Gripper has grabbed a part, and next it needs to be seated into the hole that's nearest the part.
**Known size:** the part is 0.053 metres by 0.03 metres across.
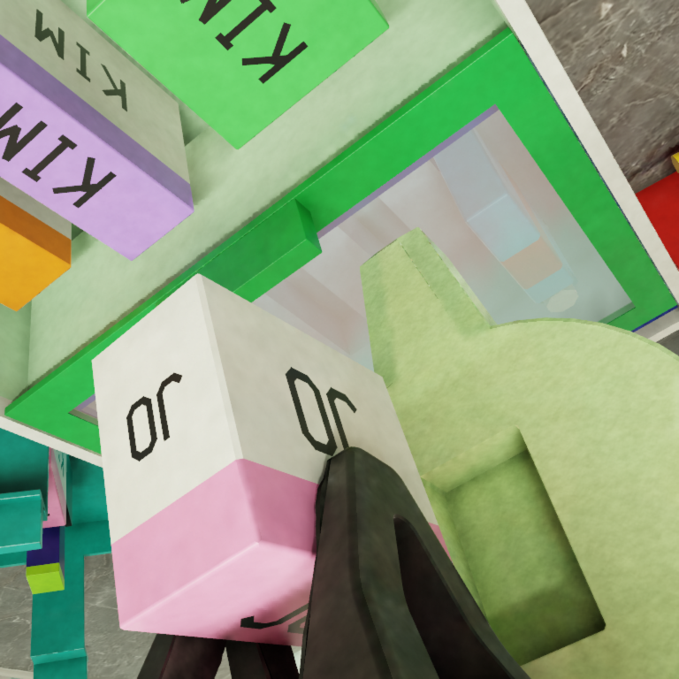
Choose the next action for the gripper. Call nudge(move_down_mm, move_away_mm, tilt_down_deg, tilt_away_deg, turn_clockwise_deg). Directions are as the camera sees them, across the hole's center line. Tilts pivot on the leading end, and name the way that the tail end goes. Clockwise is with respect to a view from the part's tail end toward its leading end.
nudge(-6.6, -13.6, -5, 2, 1)
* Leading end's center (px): (366, 505)
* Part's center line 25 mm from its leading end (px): (294, 481)
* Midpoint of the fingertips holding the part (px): (291, 520)
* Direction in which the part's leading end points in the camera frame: [0.59, 0.35, 0.73]
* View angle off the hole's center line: 28.2 deg
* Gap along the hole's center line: 37 mm
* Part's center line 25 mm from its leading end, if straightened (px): (296, 471)
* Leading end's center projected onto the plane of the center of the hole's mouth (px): (446, 545)
